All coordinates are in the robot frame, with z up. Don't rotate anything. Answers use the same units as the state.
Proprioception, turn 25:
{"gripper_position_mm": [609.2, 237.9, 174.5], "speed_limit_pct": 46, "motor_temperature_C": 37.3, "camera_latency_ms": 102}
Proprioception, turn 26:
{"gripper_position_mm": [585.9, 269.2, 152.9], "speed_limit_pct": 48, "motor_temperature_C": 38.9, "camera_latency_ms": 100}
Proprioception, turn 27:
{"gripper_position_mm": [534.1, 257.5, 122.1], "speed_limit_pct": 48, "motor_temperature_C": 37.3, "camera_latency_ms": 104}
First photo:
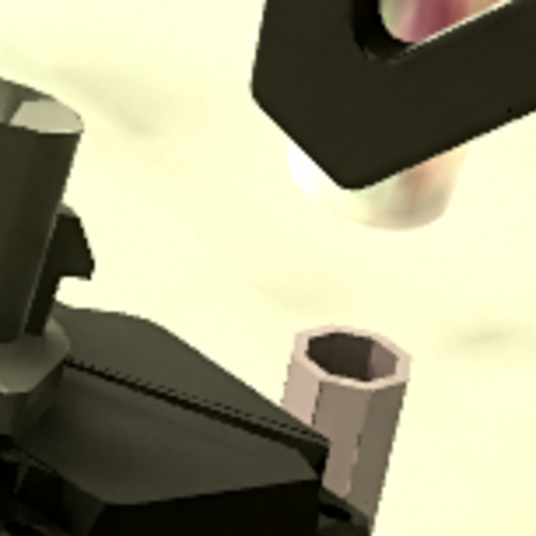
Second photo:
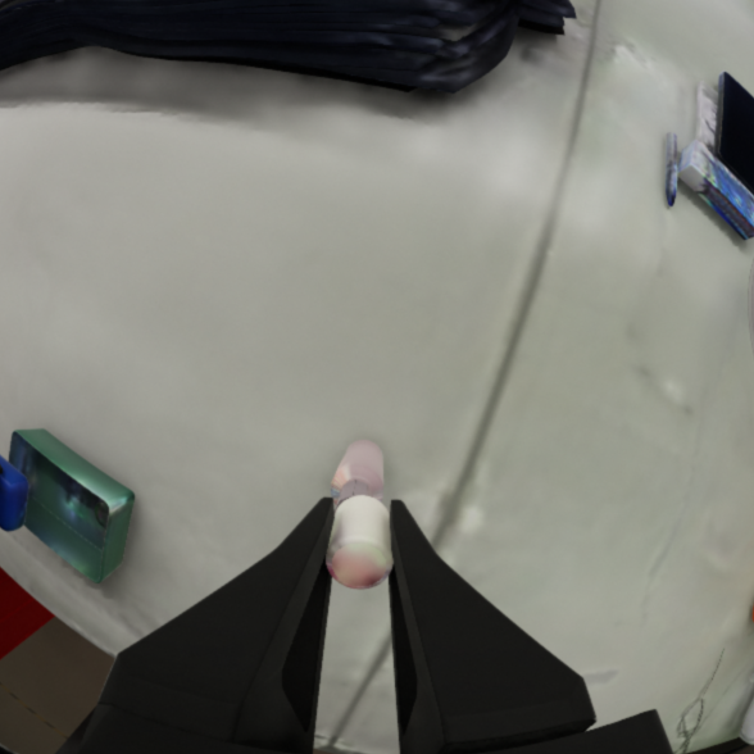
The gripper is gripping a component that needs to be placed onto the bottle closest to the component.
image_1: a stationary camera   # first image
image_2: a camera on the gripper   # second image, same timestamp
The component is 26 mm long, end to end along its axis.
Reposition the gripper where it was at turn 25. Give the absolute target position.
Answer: [609.2, 237.9, 174.5]
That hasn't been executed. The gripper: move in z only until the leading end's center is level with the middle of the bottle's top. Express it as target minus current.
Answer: [0.0, 0.0, -15.7]
